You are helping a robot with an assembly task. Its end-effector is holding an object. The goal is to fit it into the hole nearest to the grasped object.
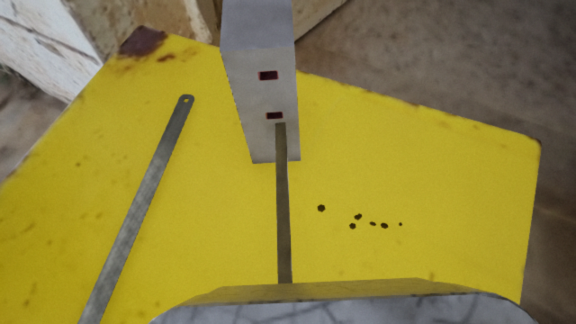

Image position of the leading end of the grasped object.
(280, 123)
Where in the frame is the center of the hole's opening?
(274, 115)
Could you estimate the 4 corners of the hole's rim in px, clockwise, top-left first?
(265, 112), (282, 111), (282, 118), (266, 119)
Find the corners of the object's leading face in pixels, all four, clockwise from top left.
(274, 122), (285, 121), (286, 124), (275, 126)
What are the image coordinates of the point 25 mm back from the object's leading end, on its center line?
(281, 159)
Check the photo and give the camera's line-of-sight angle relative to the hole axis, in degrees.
53°
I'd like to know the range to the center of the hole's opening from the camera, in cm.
21.7 cm
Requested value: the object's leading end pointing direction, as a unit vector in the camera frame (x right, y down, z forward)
[-0.03, -0.83, 0.56]
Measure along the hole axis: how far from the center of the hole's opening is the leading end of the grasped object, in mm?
6.0 mm
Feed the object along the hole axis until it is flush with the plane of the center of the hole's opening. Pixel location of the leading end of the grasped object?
(280, 115)
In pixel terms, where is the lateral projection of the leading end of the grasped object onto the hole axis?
(274, 124)
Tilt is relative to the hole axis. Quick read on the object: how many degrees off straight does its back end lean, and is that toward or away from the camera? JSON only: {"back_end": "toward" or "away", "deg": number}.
{"back_end": "toward", "deg": 5}
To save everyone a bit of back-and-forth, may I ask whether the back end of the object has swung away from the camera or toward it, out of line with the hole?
Toward
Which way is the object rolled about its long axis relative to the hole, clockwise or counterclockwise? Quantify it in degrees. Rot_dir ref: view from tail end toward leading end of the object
Hard to tell from this view: probably between 25° clockwise and 12° counterclockwise. A closer look or another angle would help.
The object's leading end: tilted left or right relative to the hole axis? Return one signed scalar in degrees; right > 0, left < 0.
0
